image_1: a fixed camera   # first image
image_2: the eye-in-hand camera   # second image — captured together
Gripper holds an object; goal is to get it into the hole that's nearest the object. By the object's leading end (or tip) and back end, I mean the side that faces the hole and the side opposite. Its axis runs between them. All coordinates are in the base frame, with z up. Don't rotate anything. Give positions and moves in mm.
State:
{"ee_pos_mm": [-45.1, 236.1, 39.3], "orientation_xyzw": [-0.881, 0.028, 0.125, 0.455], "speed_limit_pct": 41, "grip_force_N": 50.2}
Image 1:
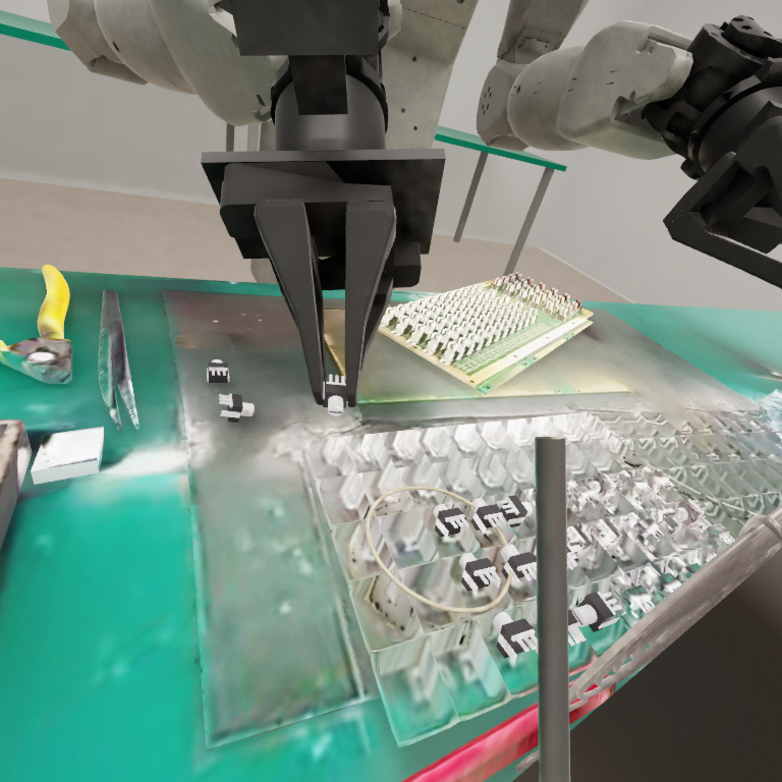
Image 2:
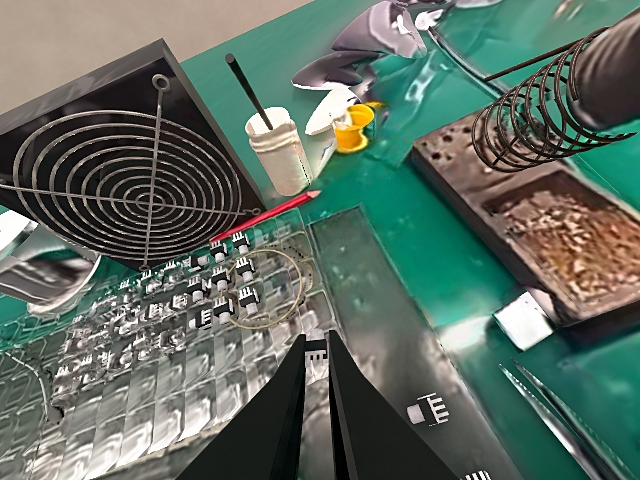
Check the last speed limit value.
41%
